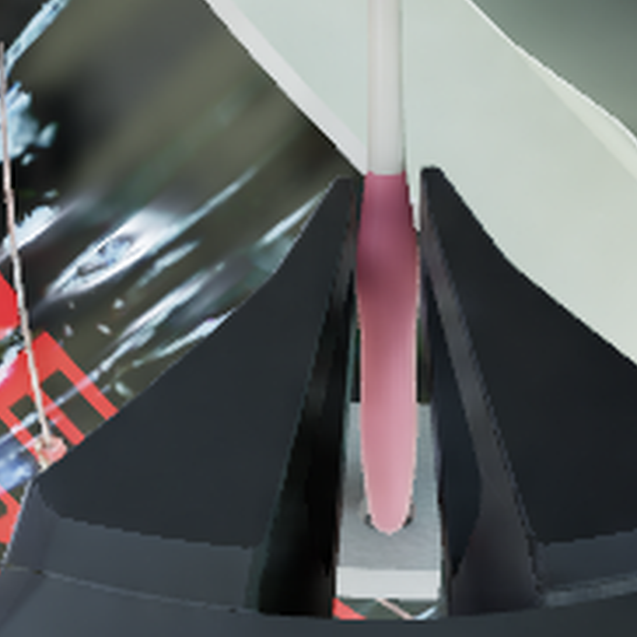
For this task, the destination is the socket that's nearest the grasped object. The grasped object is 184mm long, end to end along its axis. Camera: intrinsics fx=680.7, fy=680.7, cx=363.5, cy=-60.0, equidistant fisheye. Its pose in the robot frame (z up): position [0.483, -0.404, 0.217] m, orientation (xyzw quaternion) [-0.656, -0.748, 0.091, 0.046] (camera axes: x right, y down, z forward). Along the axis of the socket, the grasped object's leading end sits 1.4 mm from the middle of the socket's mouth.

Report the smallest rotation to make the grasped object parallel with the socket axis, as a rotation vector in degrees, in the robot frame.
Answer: [0, 3, 0]
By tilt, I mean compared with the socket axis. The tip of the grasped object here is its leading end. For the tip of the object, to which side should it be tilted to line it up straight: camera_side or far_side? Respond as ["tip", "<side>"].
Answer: ["tip", "far_side"]
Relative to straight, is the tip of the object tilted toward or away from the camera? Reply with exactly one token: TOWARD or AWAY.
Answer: TOWARD
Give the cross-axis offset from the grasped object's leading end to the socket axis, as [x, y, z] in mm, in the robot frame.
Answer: [-2.8, -0.9, -6.4]
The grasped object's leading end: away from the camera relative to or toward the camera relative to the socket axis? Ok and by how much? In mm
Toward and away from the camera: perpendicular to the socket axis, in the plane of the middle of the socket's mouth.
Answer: 7.0 mm toward
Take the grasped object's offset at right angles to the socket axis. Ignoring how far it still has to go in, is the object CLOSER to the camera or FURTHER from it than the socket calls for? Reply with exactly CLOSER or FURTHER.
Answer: CLOSER
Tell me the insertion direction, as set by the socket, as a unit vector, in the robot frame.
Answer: [0.90, 0.13, -0.42]
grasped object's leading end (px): [388, 529]
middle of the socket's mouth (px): [387, 509]
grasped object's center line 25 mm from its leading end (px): [388, 478]
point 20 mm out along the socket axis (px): [387, 472]
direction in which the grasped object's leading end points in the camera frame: [0.02, 0.98, 0.18]
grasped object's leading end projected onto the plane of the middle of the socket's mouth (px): [388, 531]
